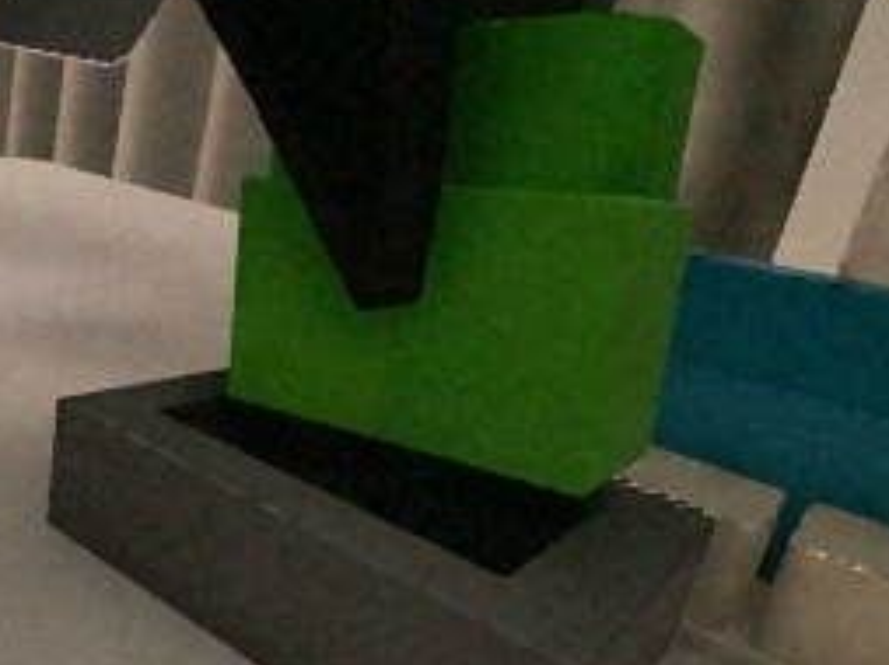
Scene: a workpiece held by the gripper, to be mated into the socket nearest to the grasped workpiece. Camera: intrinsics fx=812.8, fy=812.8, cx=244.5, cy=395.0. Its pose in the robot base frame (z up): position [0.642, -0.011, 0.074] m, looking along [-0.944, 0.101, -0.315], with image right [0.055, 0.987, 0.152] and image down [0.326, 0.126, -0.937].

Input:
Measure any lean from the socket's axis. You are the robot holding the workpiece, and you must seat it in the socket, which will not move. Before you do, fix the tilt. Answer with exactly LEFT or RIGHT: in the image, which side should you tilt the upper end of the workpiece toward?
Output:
RIGHT
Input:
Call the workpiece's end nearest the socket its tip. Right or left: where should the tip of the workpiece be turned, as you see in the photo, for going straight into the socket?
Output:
left
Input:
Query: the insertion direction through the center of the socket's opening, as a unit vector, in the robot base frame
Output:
[0.00, 0.00, -1.00]
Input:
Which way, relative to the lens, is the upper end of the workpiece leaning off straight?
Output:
Away from the lens
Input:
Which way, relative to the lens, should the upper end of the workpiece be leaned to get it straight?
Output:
Toward the lens
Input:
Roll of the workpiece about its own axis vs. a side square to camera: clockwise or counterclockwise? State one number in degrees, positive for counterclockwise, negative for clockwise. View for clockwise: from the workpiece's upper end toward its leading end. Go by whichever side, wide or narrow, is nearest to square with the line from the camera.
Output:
-27
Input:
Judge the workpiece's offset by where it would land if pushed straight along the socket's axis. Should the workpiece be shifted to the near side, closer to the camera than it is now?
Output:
Yes
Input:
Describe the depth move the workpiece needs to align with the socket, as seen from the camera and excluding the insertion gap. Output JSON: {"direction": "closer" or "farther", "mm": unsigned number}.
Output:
{"direction": "closer", "mm": 2.7}
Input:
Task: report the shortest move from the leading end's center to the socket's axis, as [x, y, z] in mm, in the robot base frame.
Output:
[0.1, -8.7, 0.0]
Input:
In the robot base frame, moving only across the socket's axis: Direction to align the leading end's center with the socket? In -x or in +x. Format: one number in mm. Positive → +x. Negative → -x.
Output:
0.1
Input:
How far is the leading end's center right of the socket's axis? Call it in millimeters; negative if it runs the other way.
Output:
8.3
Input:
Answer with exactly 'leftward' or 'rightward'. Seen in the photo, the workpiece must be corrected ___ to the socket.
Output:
leftward
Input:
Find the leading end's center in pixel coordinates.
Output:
(423,423)
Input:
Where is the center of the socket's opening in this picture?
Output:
(363,458)
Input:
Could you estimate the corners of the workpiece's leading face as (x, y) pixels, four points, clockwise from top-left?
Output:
(224,396), (323,376), (649,454), (582,498)
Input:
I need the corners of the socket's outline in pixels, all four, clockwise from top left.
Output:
(155,410), (274,384), (593,513), (506,579)
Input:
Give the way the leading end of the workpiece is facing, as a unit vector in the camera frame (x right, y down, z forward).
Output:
[-0.07, 0.97, 0.24]
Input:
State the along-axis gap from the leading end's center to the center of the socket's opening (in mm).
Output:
7.5 mm
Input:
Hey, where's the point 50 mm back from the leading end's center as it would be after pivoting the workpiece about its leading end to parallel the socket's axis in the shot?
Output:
(500,103)
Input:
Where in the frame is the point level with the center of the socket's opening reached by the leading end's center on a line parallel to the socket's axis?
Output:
(413,464)
